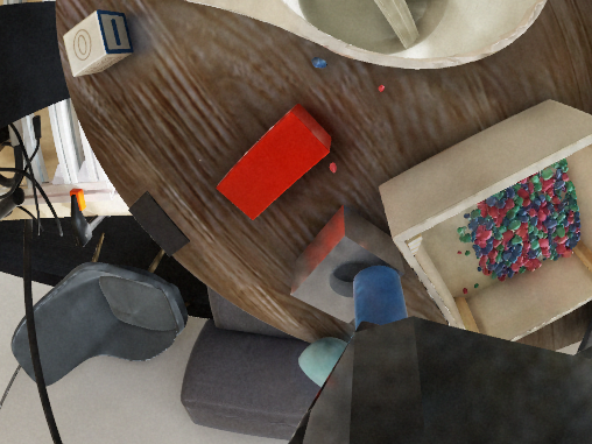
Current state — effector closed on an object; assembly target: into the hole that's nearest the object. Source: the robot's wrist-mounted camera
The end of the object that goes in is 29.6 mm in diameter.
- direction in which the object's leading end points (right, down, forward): [-0.07, -0.66, 0.75]
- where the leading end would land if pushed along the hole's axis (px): (376, 281)
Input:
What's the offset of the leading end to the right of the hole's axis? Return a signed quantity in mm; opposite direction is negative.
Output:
14.0
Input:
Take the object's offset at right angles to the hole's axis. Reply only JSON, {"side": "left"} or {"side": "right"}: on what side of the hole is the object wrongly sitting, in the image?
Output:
{"side": "right"}
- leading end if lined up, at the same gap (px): (353, 281)
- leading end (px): (376, 282)
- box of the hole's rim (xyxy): [329, 260, 378, 297]
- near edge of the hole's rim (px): (350, 260)
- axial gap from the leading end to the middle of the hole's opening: 1.1 mm
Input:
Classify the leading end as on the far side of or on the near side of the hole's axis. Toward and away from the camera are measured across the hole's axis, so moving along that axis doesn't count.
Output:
far side
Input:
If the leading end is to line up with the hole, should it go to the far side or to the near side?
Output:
near side
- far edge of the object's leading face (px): (377, 298)
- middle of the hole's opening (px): (353, 280)
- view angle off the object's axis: 45°
